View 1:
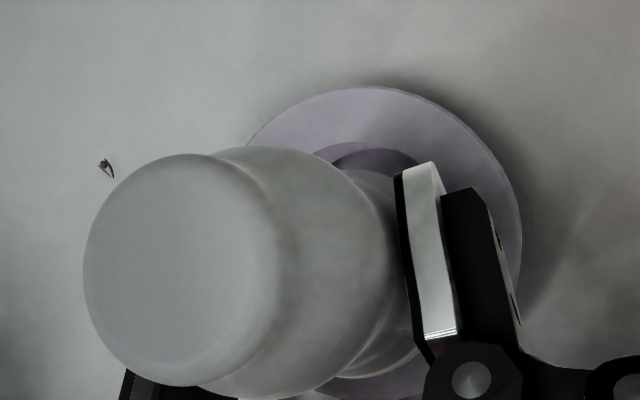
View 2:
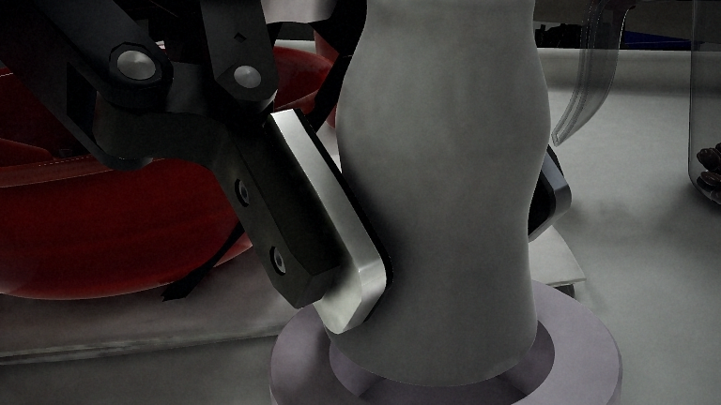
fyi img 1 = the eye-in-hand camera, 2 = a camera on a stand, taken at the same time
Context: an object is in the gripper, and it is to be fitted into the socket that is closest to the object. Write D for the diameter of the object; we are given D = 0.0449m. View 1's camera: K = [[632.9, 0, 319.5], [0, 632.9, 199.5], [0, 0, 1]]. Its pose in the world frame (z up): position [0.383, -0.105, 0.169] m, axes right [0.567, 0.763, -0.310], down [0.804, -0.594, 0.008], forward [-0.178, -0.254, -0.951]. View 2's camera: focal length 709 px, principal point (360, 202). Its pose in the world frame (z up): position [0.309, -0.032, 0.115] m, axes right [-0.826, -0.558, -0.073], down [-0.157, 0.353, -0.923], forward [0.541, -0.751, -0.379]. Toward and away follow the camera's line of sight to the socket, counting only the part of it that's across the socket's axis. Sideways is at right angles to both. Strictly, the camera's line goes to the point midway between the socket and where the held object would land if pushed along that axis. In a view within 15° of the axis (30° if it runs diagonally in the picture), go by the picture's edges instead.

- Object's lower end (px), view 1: (349, 271)
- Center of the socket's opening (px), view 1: (355, 243)
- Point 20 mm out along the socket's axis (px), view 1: (328, 251)
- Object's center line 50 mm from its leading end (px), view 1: (243, 269)
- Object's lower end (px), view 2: (428, 314)
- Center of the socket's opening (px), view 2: (439, 344)
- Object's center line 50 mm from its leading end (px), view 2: (443, 87)
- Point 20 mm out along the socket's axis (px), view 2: (436, 258)
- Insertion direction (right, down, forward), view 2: [0.07, 0.92, 0.38]
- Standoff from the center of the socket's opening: 0.0041 m
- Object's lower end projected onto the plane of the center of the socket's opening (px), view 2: (428, 330)
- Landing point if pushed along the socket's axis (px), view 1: (354, 269)

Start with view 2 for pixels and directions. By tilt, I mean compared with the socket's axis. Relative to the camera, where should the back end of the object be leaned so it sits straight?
Away from the camera

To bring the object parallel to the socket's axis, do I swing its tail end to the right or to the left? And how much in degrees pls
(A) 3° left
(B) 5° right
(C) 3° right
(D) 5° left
D

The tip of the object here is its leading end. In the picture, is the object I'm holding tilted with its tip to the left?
Yes

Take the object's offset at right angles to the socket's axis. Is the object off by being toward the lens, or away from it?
Away from the lens, 5.5 mm.

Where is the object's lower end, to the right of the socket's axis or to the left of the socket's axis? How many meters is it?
Left, 0.0022 m

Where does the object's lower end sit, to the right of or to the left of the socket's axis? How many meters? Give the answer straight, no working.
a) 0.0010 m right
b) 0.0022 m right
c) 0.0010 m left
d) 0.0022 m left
d

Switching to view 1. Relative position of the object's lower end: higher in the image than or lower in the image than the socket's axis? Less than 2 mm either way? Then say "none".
Lower

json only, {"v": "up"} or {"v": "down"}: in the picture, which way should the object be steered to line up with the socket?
{"v": "up"}

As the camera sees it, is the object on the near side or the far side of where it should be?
the far side

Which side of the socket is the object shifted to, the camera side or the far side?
The far side, 2.3 mm.

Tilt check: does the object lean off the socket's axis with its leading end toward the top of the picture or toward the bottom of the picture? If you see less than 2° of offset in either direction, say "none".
Down

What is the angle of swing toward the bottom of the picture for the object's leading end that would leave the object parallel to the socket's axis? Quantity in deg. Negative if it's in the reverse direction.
-7
